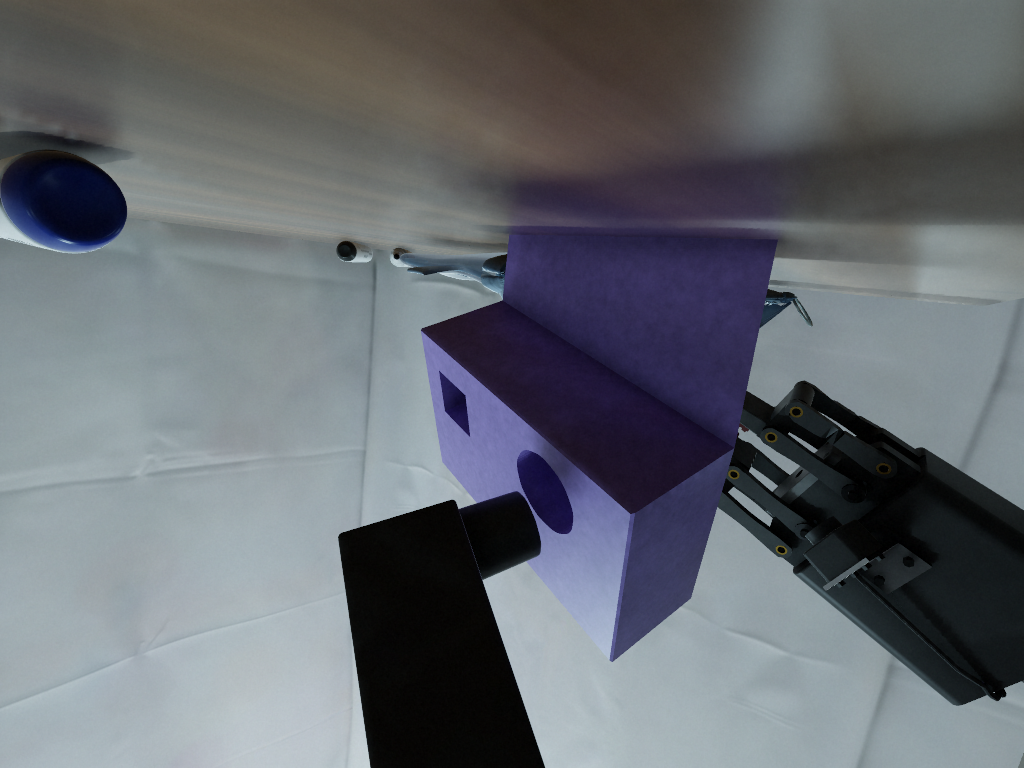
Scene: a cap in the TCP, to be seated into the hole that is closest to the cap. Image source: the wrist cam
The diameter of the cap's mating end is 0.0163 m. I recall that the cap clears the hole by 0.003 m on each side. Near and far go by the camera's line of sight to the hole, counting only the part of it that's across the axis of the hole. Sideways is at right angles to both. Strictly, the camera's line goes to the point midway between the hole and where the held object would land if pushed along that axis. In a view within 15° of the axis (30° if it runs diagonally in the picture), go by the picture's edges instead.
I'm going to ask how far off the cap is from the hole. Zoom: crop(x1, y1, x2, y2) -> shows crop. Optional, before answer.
crop(400, 420, 630, 650)
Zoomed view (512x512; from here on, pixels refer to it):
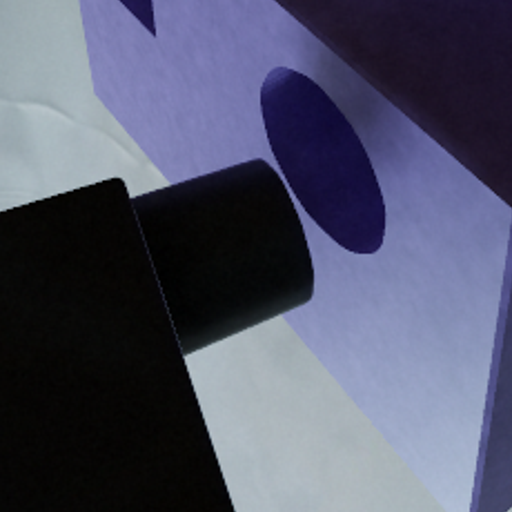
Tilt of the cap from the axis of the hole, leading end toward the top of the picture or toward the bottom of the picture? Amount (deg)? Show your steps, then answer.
Leading end at (286, 227)
10 mm back along its center line: (194, 261)
If it were straight, that would be at (203, 276)
The difference has a component of 17.2 px toward the top of the picture
At about 10.41 px/mm, that's 17.2 / 10.41 = 1.7 mm
Its back end leans asin(1.7 / 10) = 10° that way, so its leading end points toward the bottom of the picture
So: down, 10°
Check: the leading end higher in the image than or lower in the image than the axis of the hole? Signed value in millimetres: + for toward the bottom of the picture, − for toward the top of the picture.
4.2
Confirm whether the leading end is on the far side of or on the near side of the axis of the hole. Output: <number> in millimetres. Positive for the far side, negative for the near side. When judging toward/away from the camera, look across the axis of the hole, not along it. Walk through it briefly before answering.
Leading end at (286, 227), hole at (319, 160)
Gap along the axis ≈ 8.4 mm
Pushed straight in, it lands at (350, 189)
Its miss has a component of 13.2 px to the near side
Scale that way ≈ 3.87 px/mm
Offset = 13.2 / 3.87 = 3.4 mm
So: -3.4
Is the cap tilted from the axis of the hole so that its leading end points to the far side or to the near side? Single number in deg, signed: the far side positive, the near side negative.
-8
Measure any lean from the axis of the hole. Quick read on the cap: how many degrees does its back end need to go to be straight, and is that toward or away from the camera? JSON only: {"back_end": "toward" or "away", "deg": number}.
{"back_end": "toward", "deg": 8}
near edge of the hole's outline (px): (358, 136)
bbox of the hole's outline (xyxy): [260, 66, 385, 253]
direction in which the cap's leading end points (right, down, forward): [0.92, -0.26, 0.28]
